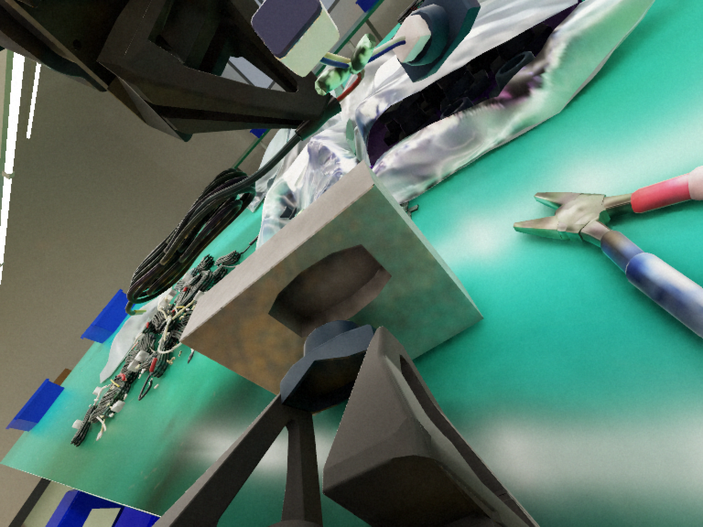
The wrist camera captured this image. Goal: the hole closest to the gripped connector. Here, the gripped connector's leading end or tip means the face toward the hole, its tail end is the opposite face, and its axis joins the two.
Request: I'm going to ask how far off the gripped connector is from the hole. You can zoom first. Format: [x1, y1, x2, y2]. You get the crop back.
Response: [210, 160, 460, 410]
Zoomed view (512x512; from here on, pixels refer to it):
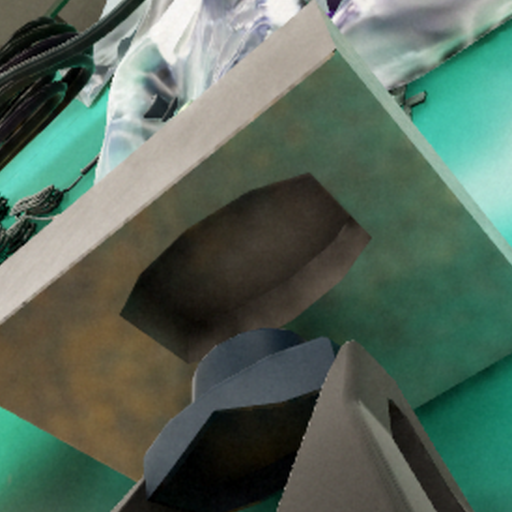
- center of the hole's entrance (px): (243,277)
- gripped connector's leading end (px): (250,361)
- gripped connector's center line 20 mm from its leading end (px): (266,442)
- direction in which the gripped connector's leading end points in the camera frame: [-0.21, -0.66, 0.72]
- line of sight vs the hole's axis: 40°
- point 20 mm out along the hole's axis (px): (246,342)
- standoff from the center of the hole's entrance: 7.1 mm
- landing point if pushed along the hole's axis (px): (248,339)
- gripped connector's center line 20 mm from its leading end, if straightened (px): (254,435)
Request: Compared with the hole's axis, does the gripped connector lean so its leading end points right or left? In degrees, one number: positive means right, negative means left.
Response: -7
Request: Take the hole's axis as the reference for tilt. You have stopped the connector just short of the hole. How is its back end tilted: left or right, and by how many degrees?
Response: Right, 7°
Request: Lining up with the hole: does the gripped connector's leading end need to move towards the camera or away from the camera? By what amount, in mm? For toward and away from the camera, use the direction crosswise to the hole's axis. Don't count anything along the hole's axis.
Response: towards, 19.0 mm
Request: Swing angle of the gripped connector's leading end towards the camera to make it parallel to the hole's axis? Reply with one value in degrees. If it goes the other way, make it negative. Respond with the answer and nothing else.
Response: -8
